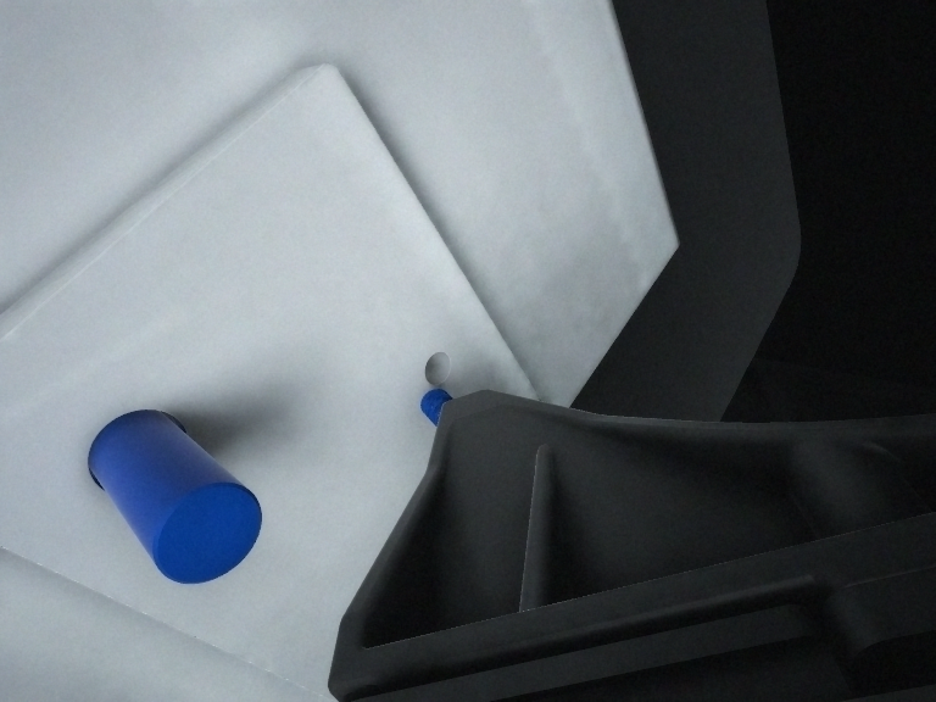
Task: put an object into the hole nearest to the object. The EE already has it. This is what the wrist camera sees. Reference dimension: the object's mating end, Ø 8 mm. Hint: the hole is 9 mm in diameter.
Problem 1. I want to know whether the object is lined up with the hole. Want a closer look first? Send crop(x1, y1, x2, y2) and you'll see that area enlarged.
crop(350, 340, 490, 480)
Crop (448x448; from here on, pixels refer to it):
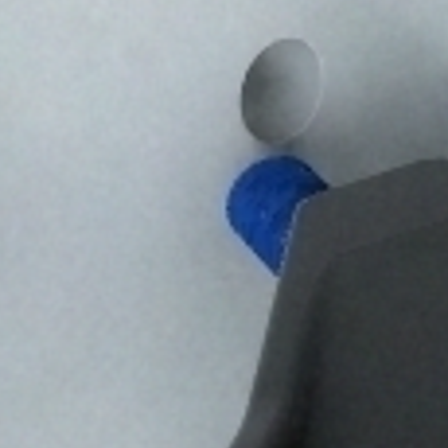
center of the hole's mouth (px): [283, 91]
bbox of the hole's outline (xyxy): [242, 40, 323, 142]
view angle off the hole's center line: 44°
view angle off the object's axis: 36°
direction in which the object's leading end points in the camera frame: [-0.46, -0.36, 0.81]
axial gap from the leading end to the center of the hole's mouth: 4 mm
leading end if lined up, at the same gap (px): [318, 104]
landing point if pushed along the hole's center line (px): [236, 182]
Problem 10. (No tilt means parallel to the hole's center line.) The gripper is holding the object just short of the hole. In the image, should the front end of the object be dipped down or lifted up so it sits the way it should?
down
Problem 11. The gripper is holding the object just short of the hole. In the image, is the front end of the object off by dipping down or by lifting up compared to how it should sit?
up
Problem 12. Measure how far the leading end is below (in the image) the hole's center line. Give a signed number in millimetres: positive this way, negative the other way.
9
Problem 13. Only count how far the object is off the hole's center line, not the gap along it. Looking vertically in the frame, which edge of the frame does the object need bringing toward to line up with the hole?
The top edge
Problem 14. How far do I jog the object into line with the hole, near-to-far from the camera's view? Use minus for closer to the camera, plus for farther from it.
+1 mm
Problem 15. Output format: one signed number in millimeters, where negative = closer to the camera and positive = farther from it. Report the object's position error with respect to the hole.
-1
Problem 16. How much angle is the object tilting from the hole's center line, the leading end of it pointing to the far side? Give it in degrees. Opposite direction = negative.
11
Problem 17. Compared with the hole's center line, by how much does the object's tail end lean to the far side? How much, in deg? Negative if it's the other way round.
-11
